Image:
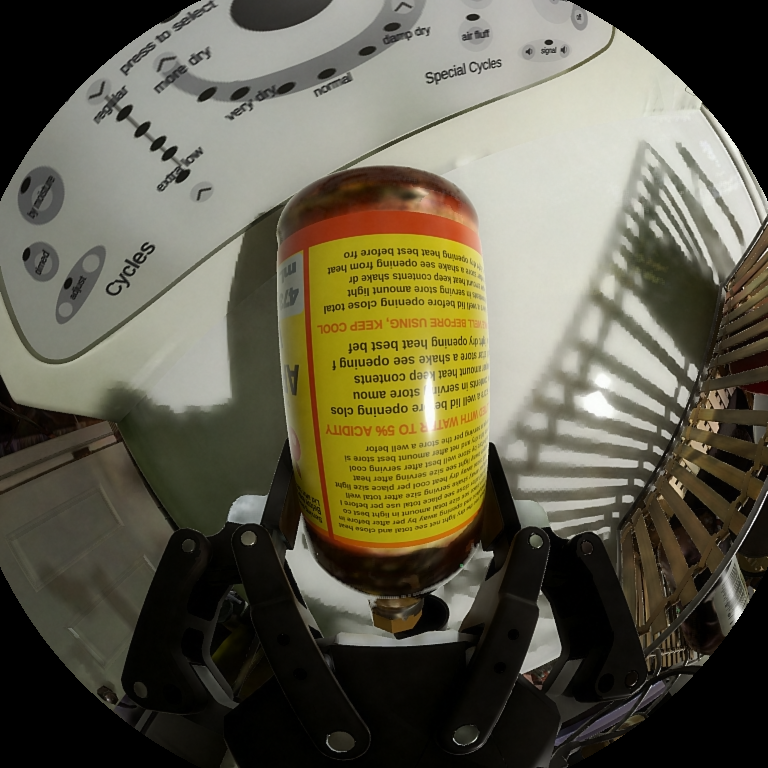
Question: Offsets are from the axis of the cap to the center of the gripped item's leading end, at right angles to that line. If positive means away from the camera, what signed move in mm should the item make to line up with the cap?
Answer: +5 mm
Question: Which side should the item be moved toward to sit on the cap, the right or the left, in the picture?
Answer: right
